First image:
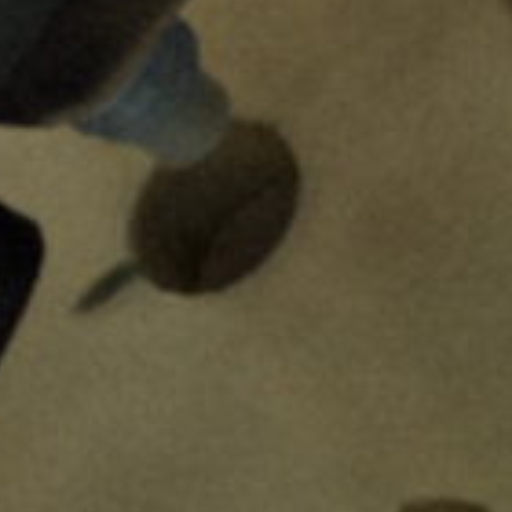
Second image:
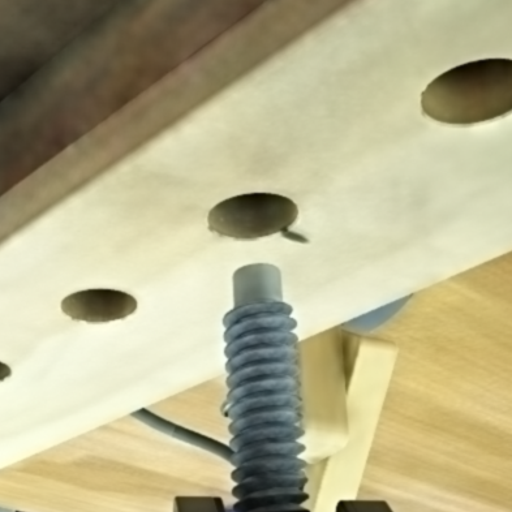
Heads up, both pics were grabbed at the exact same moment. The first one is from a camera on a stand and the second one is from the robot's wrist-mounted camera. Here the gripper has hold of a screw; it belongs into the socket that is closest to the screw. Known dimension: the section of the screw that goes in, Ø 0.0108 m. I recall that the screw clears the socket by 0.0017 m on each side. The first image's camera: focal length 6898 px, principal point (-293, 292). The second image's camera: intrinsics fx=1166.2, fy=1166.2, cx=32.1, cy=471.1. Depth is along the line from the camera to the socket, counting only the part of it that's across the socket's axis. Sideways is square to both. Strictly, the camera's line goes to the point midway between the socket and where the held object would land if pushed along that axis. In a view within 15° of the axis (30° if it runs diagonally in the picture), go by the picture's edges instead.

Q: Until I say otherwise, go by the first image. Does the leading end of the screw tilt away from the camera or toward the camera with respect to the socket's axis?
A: toward

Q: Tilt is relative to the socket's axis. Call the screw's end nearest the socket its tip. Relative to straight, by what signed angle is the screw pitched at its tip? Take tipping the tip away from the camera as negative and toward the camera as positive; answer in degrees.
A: +3°

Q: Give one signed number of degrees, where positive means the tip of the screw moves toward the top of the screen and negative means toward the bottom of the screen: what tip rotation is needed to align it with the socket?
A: -2

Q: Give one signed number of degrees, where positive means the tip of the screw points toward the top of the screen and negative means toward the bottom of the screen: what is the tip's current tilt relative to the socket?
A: 2

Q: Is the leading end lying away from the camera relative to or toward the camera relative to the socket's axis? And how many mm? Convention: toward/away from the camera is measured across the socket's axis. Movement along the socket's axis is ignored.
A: toward, 5 mm

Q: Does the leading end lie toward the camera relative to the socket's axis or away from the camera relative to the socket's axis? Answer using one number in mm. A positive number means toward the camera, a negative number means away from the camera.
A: 5
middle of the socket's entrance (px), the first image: (213, 206)
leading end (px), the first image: (192, 126)
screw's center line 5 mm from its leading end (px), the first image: (152, 93)
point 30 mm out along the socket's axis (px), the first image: (0, 13)
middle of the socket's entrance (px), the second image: (252, 217)
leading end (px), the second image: (256, 271)
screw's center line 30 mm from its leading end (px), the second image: (268, 461)
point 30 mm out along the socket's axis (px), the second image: (262, 390)
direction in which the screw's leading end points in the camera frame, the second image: [-0.01, -0.97, 0.25]
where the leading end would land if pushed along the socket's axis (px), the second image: (252, 198)
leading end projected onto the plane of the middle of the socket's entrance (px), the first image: (280, 207)
